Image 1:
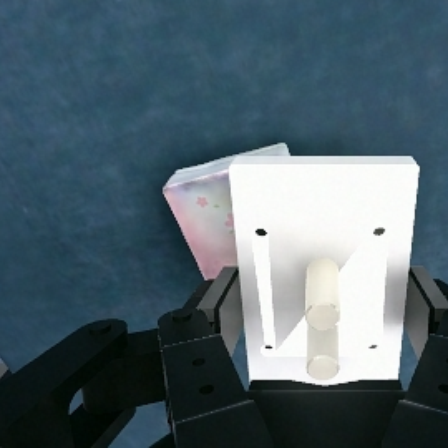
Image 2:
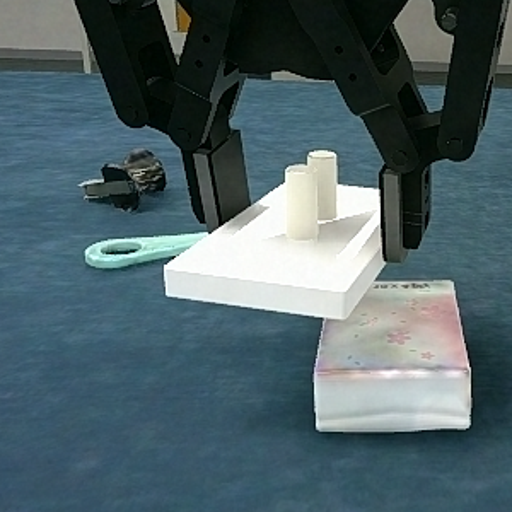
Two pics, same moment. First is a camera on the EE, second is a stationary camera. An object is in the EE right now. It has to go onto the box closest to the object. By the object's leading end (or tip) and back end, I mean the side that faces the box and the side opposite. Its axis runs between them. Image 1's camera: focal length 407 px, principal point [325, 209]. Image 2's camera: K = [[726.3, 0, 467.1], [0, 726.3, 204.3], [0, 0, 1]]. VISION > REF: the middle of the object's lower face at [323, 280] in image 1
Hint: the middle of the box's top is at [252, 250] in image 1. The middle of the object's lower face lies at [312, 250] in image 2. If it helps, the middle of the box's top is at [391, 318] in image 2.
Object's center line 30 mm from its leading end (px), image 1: [324, 335]
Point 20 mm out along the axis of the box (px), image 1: [245, 276]
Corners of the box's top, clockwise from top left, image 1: [159, 189], [284, 155], [332, 302], [226, 327]
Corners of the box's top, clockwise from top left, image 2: [328, 278], [452, 278], [471, 369], [310, 372]
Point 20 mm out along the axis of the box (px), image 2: [392, 270]
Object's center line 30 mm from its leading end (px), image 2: [311, 172]
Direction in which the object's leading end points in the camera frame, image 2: [-0.06, 0.95, 0.32]
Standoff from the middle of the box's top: 2.48 cm
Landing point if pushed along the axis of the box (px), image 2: [313, 310]
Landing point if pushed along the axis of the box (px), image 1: [322, 248]
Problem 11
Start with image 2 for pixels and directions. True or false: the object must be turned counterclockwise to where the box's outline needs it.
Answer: True
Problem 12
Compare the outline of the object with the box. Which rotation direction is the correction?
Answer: Counterclockwise
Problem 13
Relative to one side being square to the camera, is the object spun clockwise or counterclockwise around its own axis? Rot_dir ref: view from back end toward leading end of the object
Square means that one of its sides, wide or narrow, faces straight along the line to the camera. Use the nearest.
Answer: Clockwise
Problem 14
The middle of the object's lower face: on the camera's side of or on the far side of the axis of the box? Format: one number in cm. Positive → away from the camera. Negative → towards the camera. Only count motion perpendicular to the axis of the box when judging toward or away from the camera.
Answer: 0.90
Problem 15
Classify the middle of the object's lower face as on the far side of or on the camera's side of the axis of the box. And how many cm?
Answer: Far side, 0.90 cm
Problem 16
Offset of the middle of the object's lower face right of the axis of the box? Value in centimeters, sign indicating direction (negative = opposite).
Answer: -2.91
